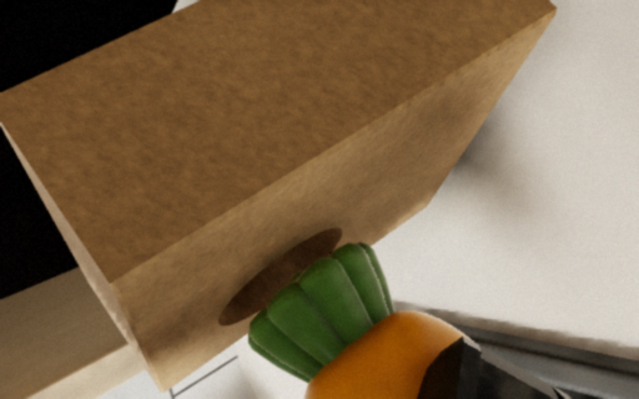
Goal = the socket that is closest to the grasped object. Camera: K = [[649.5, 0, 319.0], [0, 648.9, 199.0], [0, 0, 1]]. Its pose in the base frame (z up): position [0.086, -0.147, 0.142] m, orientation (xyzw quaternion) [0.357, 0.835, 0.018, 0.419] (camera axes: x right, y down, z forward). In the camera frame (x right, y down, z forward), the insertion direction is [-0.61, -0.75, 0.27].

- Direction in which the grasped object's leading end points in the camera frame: [-0.62, -0.74, 0.26]

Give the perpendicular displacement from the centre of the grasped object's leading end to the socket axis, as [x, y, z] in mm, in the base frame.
[6.3, 0.0, -1.8]
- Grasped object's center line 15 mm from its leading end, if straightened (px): (340, 334)
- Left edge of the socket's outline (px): (220, 325)

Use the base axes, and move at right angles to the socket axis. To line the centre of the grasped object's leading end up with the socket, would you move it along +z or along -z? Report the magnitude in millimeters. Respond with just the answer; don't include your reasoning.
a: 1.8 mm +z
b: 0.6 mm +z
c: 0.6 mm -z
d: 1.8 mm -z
d
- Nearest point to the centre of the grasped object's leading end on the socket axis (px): (289, 287)

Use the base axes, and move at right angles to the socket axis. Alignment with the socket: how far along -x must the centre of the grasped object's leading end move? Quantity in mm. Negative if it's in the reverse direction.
-6.3
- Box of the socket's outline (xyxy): [218, 227, 342, 325]
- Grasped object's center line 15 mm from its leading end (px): (341, 334)

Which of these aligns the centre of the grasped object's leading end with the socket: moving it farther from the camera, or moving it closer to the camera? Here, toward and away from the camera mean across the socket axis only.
Farther

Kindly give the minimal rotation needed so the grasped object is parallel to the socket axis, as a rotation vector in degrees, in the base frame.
[1, 0, 0]
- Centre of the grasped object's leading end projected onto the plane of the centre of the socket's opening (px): (286, 265)
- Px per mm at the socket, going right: 4.7
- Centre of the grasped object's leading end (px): (294, 275)
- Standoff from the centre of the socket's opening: 2.7 mm
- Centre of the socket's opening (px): (282, 277)

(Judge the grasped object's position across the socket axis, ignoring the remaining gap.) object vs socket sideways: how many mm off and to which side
2.3 mm, right
